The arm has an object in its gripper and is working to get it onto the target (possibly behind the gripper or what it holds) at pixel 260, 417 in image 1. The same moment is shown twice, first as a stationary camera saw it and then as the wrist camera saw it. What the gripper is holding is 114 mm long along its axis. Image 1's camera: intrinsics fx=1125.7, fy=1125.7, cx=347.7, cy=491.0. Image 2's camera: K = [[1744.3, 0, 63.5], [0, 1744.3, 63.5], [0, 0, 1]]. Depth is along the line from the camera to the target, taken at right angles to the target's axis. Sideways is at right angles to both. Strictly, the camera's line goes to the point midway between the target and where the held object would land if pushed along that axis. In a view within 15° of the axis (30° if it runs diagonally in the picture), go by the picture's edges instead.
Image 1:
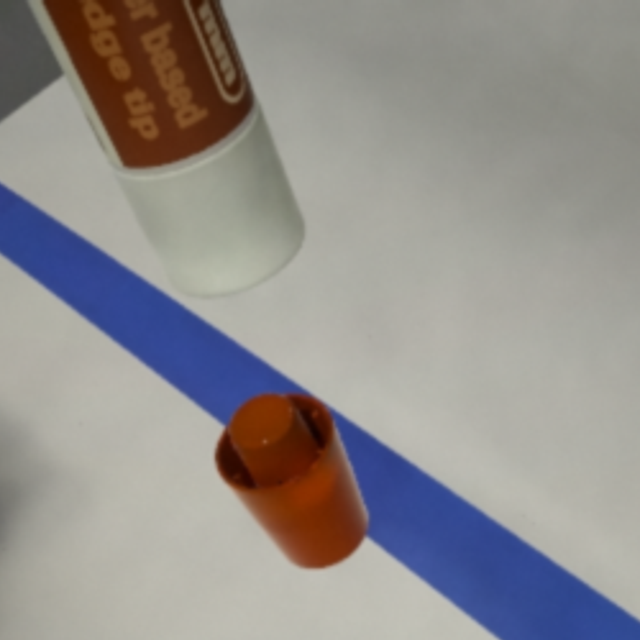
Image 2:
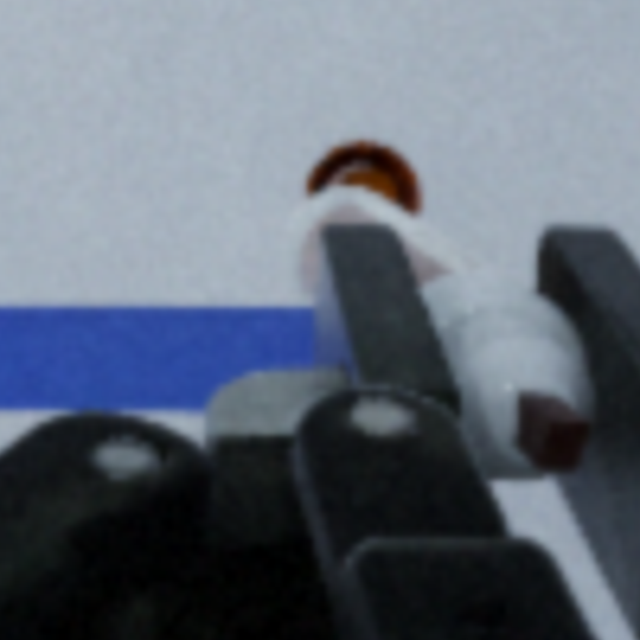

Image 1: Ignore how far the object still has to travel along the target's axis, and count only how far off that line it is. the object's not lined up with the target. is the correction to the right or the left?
to the left

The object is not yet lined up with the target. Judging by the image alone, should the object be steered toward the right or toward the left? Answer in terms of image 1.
Toward the left

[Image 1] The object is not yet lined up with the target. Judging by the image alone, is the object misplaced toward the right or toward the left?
Toward the right

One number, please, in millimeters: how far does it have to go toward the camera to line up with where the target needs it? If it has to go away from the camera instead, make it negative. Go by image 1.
-3.8 mm

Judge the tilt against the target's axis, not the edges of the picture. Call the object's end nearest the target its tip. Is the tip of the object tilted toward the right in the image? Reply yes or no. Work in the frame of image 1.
no

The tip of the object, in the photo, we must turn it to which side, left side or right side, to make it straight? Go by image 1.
right

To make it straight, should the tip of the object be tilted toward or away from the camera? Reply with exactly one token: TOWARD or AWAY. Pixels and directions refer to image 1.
AWAY
